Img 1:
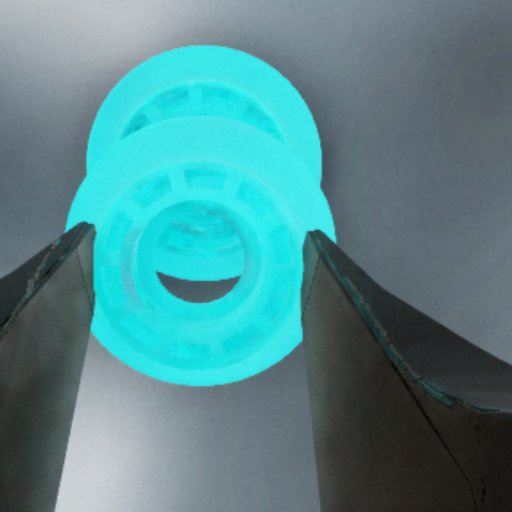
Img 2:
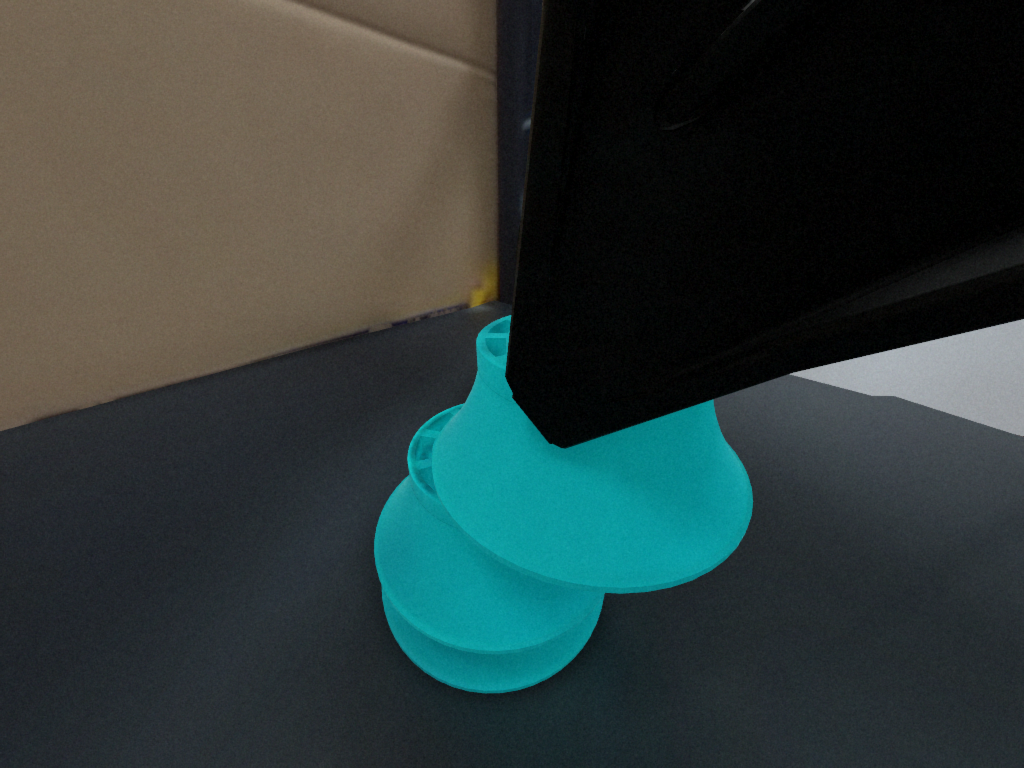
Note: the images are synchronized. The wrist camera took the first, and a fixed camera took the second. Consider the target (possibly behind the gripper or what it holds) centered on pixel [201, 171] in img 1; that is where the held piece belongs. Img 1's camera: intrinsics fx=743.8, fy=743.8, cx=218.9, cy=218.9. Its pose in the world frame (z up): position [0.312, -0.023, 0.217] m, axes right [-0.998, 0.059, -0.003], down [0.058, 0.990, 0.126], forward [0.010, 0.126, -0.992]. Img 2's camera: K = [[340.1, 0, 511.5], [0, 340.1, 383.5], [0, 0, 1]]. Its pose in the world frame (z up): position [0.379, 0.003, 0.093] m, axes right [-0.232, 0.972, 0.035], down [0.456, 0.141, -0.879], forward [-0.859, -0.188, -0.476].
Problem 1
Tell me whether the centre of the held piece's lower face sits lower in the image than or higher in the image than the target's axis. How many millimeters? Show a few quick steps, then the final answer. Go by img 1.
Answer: Leading end at [200, 251], target at [201, 171]
Gap along the axis ≈ 4.2 mm
Pushed straight on, it lands at [200, 248]
Its miss has a component of 77.7 px down in the image
Scale that way ≈ 4.2 px/mm
Offset = 77.7 / 4.2 = 18.5 mm
Answer: Lower, 18.5 mm
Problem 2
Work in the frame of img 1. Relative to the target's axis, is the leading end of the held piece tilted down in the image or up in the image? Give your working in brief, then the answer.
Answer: Leading end at [200, 251]
20 mm back along its center line: [198, 263]
If it were straight, that would be at [197, 268]
The difference has a component of 4.8 px up in the image
At about 4.79 px/mm, that's 4.8 / 4.79 = 1.0 mm
Its rear end leans asin(1.0 / 20) = 3° that way, so its leading end points down in the image
Answer: Down
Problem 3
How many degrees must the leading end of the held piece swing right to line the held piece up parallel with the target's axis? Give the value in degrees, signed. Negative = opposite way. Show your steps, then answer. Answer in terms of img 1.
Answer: Leading end at [200, 251]
20 mm back along its center line: [198, 263]
If it were straight, that would be at [197, 268]
The difference has a component of 0.6 px right
At about 4.86 px/mm, that's 0.6 / 4.86 = 0.1 mm
Its rear end leans asin(0.1 / 20) = 0° that way
Answer: 0
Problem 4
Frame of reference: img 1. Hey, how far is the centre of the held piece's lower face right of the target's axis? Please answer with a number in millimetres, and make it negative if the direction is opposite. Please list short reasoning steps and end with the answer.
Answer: Leading end at [200, 251], target at [201, 171]
Gap along the axis ≈ 4.2 mm
Pushed straight on, it lands at [200, 248]
Its miss has a component of 1.1 px left
Scale that way ≈ 4.23 px/mm
Offset = 1.1 / 4.23 = 0.3 mm
Answer: -0.3
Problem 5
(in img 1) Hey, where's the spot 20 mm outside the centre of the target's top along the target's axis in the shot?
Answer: [199, 177]
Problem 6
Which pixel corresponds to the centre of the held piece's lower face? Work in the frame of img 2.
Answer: [580, 448]
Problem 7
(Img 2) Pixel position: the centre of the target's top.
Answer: [499, 444]
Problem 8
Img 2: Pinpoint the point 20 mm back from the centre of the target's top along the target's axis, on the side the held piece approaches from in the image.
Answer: [501, 368]
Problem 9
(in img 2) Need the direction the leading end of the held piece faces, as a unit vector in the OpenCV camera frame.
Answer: [0.01, 0.89, 0.46]
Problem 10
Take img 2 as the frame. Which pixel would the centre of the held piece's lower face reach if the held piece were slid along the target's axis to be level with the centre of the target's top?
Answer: [577, 462]
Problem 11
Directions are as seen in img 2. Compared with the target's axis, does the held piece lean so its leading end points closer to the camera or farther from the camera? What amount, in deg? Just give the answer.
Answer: Closer, 1°
